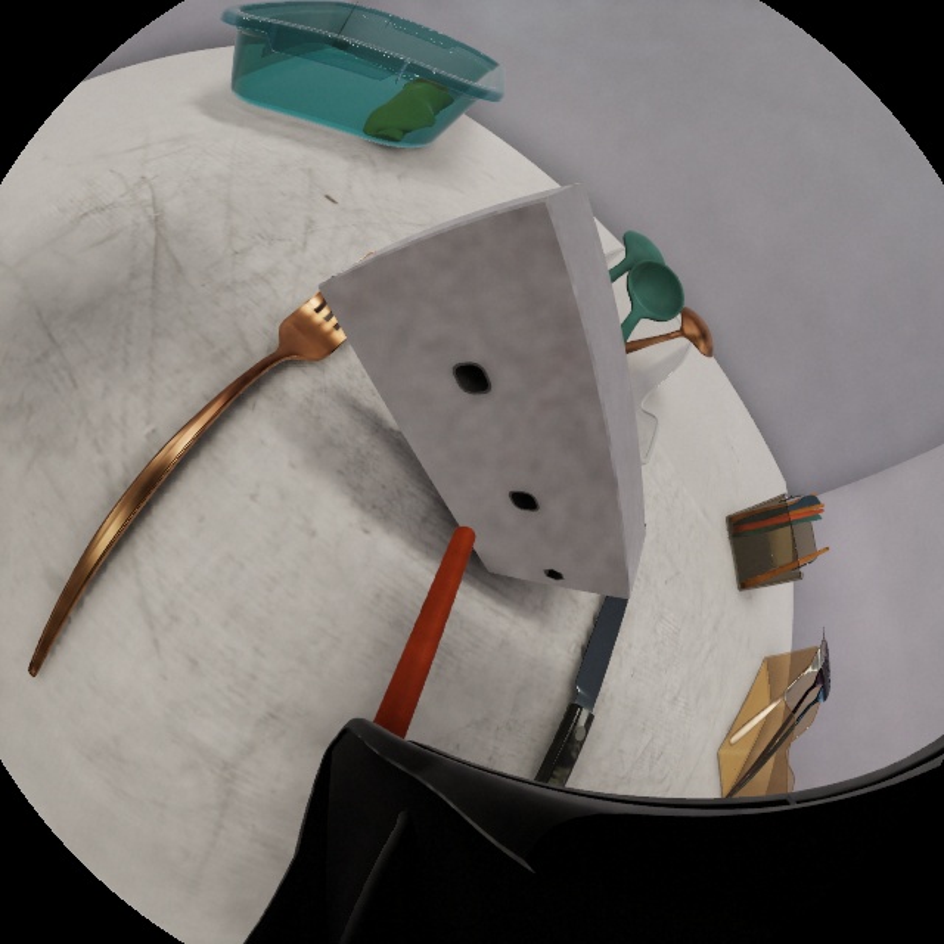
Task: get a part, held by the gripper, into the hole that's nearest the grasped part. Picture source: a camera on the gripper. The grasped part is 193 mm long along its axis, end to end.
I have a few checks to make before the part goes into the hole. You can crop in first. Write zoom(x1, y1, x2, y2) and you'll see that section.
zoom(260, 380, 560, 680)
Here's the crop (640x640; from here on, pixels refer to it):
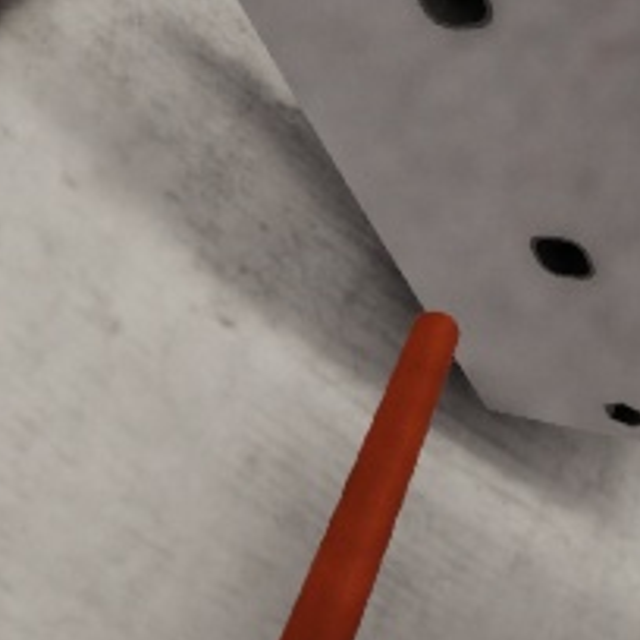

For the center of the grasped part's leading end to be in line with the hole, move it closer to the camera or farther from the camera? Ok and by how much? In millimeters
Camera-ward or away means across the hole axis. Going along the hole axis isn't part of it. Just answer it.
farther, 9 mm

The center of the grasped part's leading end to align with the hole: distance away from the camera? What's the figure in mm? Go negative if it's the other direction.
9

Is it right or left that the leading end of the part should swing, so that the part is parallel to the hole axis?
right

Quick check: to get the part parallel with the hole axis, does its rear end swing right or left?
left

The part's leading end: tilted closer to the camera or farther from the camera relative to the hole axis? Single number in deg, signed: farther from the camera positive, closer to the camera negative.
3

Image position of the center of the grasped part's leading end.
(440, 320)

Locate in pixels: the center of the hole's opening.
(562, 258)

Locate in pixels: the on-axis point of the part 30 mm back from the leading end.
(344, 571)

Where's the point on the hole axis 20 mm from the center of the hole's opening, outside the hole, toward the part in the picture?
(502, 382)

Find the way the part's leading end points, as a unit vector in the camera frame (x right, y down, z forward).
[0.30, -0.73, 0.62]

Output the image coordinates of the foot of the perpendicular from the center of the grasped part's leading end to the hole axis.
(500, 387)

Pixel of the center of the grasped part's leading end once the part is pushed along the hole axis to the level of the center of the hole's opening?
(513, 188)

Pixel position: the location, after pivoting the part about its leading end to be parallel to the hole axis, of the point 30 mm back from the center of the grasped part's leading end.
(306, 556)
